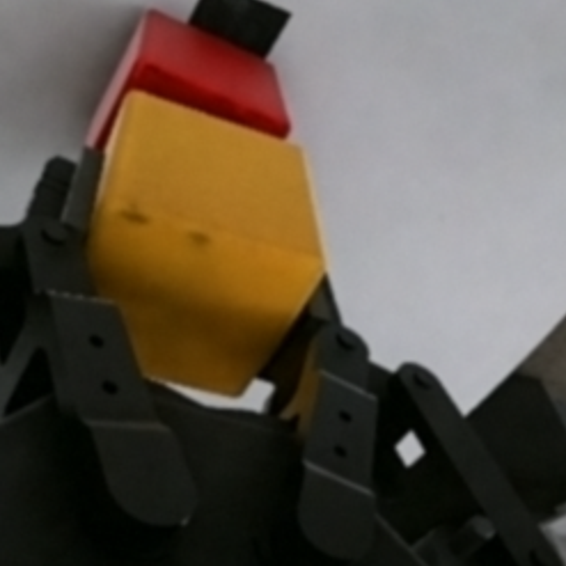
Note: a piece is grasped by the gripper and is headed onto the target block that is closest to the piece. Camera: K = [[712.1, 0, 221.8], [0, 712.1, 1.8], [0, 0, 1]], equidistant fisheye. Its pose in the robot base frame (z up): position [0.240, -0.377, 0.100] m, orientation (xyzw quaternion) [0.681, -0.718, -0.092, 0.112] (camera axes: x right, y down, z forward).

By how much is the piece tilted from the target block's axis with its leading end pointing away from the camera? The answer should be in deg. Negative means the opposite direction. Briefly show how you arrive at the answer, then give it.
If it were straight, the piece would be seen about 32° from end-on
It's seen about 35° from end-on
Its back end leans 35 - 32 = 3° away from the camera, so its leading end points toward the camera
Final answer: -3
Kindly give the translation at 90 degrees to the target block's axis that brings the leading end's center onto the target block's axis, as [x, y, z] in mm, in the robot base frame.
[1.4, 2.1, 0.0]
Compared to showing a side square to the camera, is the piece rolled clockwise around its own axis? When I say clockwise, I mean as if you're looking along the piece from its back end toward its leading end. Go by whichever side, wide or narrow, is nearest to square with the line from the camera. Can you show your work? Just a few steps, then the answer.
Across its leading end, its midline runs from (102, 160) to (269, 213)
Square to the camera, that would run from (98, 181) to (276, 193)
So it's rolled about 17° clockwise
Final answer: yes
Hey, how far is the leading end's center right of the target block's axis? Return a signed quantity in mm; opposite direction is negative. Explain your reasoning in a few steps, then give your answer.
Leading end at (187, 188), target block at (179, 164)
Gap along the axis ≈ 10.6 mm
Pushed straight on, it lands at (187, 168)
Its miss has a component of 8.0 px right
Scale that way ≈ 3.65 px/mm
Offset = 8.0 / 3.65 = 2.2 mm
Final answer: 2.2
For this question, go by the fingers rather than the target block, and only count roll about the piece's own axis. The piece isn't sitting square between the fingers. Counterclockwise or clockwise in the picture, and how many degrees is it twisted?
Counterclockwise, 6°
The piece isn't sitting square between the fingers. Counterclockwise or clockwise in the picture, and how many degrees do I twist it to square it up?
Clockwise, 6°
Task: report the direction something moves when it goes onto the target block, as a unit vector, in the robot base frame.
[0.00, 0.00, -1.00]
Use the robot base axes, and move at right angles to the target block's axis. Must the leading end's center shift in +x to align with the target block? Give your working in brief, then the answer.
Move right ≈ -2.2 mm, along [-0.10, -1.00, 0.00]
Move away from the camera ≈ -1.2 mm, along [-1.00, 0.10, 0.00]
x: -2.2 × -0.1 + -1.2 × -1.0 = 1.4 mm
Final answer: yes
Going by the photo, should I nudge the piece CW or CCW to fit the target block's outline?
Nudge it 5° CW.
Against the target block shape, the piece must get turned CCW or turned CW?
CW
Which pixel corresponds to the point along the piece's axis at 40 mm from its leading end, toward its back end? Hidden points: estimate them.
(180, 293)
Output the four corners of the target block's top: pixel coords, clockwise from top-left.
(138, 58), (294, 128), (216, 255), (70, 196)
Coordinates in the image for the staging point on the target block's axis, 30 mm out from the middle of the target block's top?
(177, 226)
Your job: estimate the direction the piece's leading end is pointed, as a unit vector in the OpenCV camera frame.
[-0.01, -0.35, 0.94]
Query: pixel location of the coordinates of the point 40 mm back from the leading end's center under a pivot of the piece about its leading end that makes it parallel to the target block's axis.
(185, 284)
